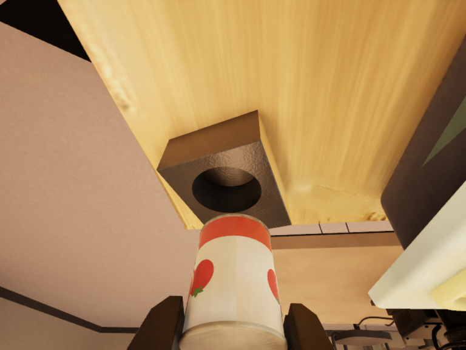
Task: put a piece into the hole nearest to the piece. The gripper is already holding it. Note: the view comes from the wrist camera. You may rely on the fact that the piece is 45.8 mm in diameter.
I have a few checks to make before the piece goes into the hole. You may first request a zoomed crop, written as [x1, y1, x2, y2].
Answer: [140, 100, 390, 350]
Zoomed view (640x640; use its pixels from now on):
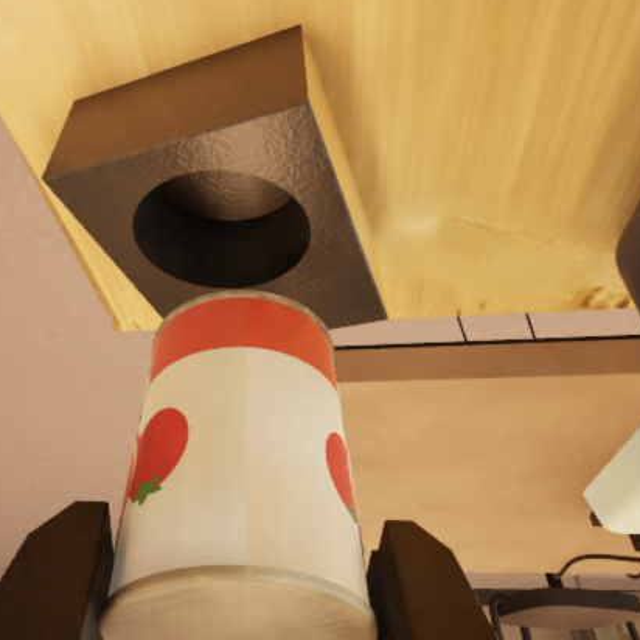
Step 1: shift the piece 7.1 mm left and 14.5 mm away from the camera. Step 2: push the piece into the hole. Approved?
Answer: No. That move goes the wrong way. Swing the piece's rear end 11 deg away from the camera, pivoting on its leading end. Move the piece 7.1 mm left and 14.5 mm towards the camera. Then push it straight in.
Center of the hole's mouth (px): [221, 236]
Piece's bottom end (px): [242, 354]
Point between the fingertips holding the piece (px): [238, 553]
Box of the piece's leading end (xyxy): [152, 288, 334, 410]
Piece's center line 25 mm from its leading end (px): [241, 448]
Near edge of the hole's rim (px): [223, 170]
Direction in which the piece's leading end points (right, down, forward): [0.02, -0.56, 0.83]
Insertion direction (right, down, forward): [0.04, -0.70, 0.71]
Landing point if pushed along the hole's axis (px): [245, 270]
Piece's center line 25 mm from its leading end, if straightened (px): [239, 458]
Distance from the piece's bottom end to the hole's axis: 16.2 mm
